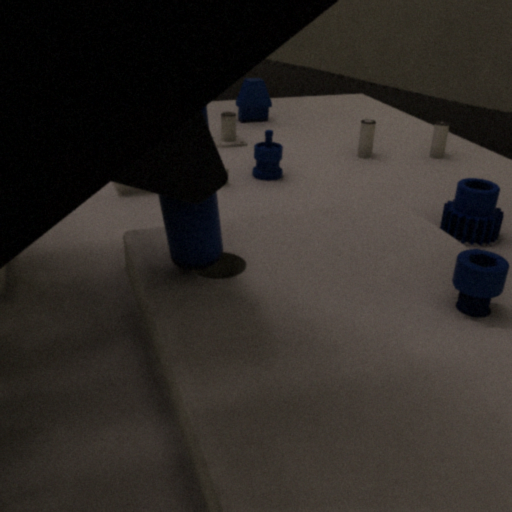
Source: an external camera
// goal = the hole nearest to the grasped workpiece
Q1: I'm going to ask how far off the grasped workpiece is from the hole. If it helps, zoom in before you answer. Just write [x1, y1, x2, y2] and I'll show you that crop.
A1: [110, 170, 260, 320]
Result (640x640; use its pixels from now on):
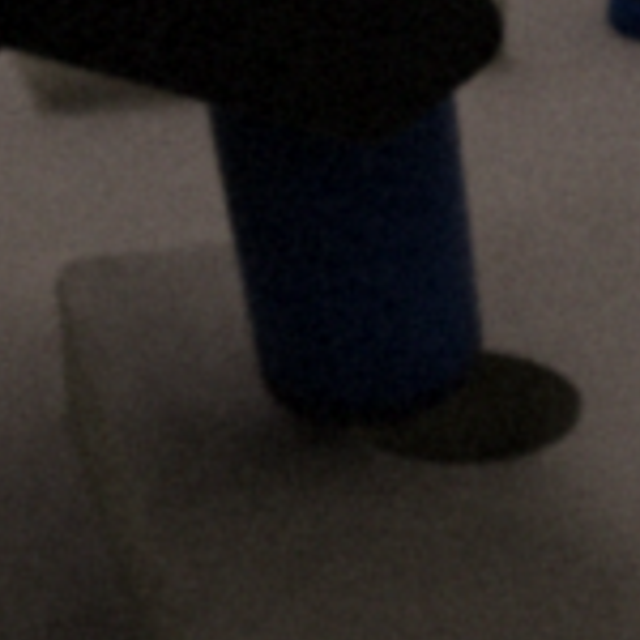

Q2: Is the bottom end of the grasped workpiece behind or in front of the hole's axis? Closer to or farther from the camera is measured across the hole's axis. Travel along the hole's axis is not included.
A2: behind

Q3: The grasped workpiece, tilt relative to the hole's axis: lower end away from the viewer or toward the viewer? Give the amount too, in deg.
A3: 14 deg away

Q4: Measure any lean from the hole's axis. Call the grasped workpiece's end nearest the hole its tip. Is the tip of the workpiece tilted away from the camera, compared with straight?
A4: Yes

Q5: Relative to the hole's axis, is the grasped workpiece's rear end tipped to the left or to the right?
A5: left

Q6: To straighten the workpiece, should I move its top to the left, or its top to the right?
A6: Top to the right

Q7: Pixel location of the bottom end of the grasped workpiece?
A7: [371, 354]

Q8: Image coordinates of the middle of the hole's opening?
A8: [461, 403]

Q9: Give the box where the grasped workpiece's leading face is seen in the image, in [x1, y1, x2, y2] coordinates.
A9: [259, 281, 483, 432]

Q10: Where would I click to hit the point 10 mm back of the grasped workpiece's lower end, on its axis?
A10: [354, 245]

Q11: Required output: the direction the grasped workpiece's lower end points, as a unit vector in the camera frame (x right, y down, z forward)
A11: [0.05, 0.74, 0.67]

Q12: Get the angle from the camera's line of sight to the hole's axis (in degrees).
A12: 62

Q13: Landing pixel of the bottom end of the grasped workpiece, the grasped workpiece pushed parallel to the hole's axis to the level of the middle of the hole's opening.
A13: [372, 384]

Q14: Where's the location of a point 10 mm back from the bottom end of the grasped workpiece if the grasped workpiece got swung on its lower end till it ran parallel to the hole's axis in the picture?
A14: [369, 225]
